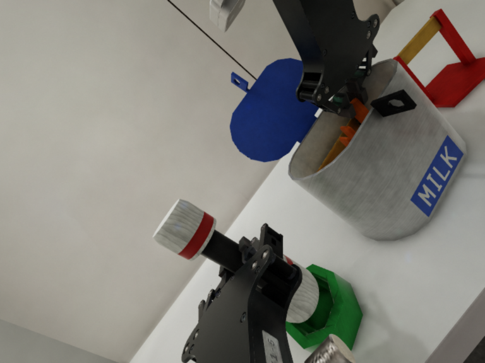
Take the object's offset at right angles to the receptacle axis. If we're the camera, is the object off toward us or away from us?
toward us
